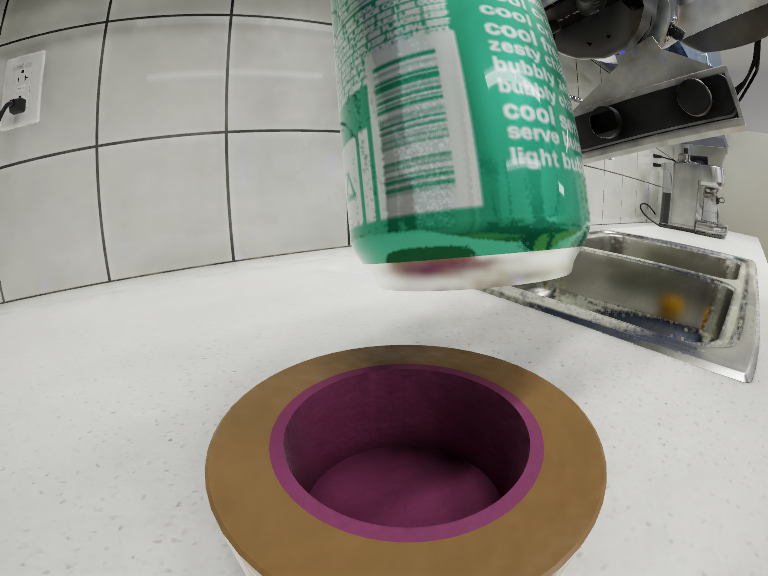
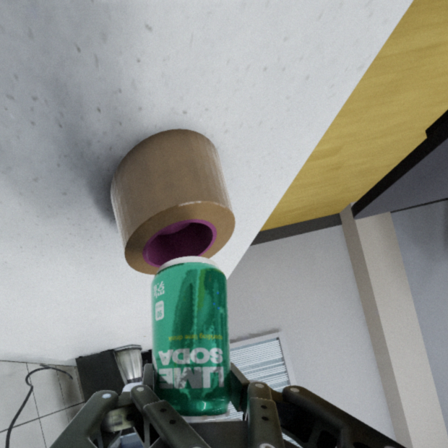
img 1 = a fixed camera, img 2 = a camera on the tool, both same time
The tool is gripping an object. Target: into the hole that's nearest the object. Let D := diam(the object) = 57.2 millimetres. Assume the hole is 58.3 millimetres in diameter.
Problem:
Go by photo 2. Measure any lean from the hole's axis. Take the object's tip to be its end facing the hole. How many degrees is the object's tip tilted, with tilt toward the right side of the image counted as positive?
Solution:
11°

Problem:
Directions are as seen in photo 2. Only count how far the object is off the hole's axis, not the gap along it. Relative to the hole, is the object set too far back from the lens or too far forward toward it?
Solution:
Too far forward toward the lens, 22 mm.

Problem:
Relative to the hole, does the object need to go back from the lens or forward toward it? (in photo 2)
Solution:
Back from the lens, 22 mm.

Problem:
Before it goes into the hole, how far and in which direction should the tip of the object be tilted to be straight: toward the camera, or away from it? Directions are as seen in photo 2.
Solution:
4° toward the camera

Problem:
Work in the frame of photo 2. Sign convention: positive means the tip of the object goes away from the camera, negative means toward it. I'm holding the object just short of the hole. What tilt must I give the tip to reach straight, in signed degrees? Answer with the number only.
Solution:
-4
